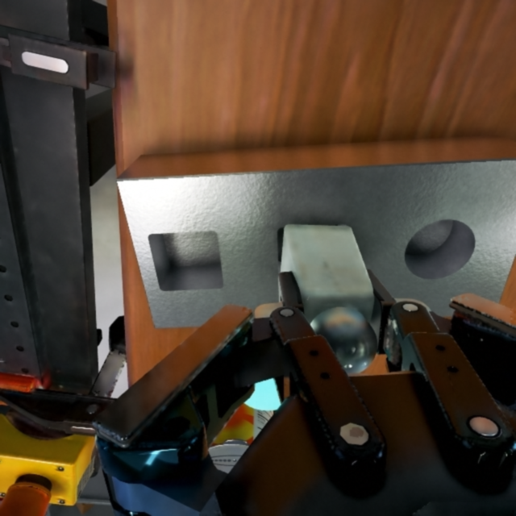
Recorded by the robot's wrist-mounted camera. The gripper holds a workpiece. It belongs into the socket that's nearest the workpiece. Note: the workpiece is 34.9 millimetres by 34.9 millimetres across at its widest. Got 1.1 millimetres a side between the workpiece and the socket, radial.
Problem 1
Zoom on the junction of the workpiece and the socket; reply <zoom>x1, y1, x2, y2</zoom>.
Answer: <zoom>210, 200, 430, 420</zoom>
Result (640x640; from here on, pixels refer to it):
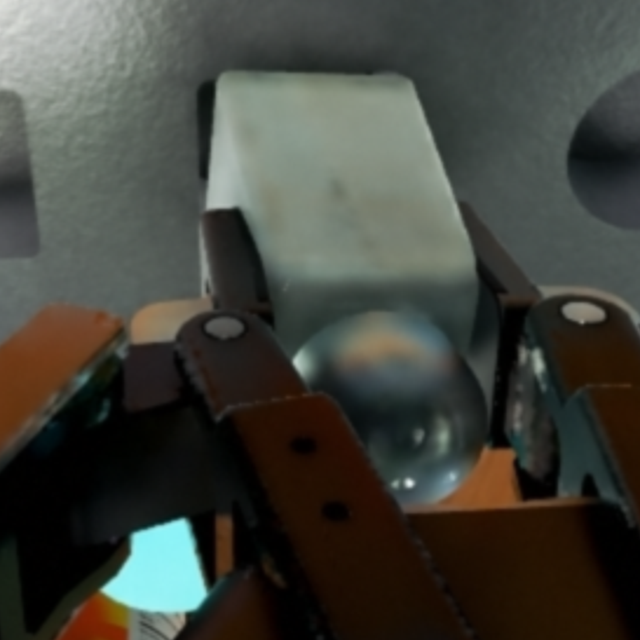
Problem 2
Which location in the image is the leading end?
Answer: (303,156)
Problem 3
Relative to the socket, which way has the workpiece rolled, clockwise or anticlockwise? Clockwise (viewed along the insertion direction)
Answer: clockwise
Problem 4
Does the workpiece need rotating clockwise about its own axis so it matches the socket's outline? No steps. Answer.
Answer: no
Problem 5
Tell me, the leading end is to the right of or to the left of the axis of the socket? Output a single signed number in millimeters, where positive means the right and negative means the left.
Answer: 1
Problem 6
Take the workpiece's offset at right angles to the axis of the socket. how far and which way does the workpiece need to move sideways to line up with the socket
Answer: 1 mm left
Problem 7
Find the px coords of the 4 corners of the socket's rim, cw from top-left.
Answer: (196,80), (404,70), (390,242), (201,250)
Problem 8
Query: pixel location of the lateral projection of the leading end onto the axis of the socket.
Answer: (299,172)
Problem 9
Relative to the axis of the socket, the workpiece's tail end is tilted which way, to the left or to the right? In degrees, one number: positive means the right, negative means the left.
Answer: 1
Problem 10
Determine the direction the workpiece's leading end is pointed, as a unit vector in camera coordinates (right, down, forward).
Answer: [-0.02, -0.50, 0.86]
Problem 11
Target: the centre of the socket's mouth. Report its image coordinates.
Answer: (297,165)
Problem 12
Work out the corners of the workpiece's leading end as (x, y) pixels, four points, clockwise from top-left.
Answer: (216,67), (413,73), (383,237), (202,233)
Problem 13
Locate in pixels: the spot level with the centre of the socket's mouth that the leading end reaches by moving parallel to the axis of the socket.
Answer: (302,149)
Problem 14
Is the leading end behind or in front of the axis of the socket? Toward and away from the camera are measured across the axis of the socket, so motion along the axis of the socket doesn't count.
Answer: in front
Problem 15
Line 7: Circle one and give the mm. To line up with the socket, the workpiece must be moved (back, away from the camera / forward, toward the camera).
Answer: Back, away from the camera, 3 mm
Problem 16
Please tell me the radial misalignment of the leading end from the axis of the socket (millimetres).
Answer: 3 mm
